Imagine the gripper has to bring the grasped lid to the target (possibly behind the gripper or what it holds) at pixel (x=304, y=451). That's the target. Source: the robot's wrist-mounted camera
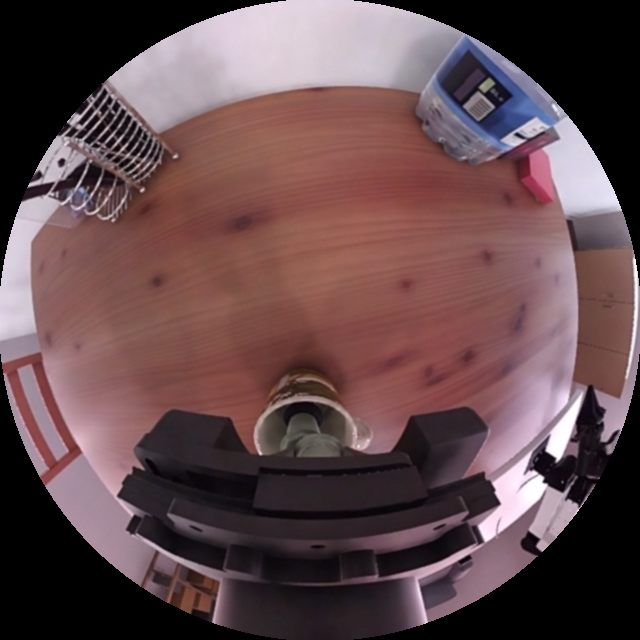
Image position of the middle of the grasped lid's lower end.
(319, 455)

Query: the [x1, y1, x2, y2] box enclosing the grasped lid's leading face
[293, 433, 344, 474]

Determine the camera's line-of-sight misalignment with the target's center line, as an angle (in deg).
41

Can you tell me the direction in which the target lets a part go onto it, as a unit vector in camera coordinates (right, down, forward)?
[-0.09, -0.11, 0.99]

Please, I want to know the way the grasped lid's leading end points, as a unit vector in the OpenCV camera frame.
[-0.02, 0.05, 1.00]

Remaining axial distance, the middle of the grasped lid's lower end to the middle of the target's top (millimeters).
7.9 mm

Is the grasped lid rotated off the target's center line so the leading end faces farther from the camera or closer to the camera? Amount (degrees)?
9° farther

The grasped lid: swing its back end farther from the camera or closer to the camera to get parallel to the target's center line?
farther

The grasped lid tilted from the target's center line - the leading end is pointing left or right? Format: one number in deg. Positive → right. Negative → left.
4

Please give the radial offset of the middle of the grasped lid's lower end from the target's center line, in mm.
10.5
